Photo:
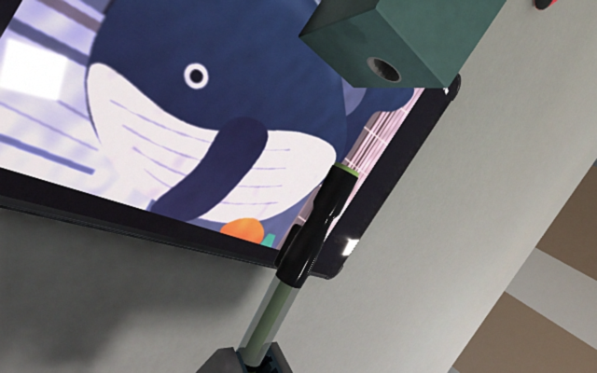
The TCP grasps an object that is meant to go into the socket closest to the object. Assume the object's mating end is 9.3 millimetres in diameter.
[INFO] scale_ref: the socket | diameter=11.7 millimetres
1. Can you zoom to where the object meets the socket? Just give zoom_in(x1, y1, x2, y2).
zoom_in(270, 0, 590, 320)
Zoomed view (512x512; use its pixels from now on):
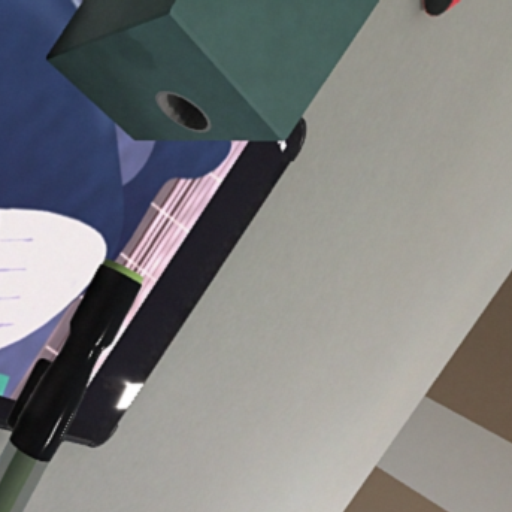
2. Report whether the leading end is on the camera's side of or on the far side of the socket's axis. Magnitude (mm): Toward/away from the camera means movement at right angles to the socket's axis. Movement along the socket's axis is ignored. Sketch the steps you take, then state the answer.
Leading end at x=124, y=268, socket at x=182, y=112
Gap along the axis ≈ 34.6 mm
Pushed straight in, it lands at x=223, y=120
Its miss has a component of 15.0 px towards the camera
Scale that way ≈ 2.1 px/mm
Offset = 15.0 / 2.1 = 7.1 mm
So: 7.1 mm to the camera's side
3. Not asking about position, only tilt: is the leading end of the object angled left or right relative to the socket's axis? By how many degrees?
6 deg left
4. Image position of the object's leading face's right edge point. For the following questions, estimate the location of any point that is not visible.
x=145, y=279
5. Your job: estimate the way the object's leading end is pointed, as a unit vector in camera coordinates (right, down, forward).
[0.46, -0.89, -0.03]
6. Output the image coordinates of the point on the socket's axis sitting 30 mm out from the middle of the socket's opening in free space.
x=103, y=232
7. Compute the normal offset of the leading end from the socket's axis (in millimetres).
10.5
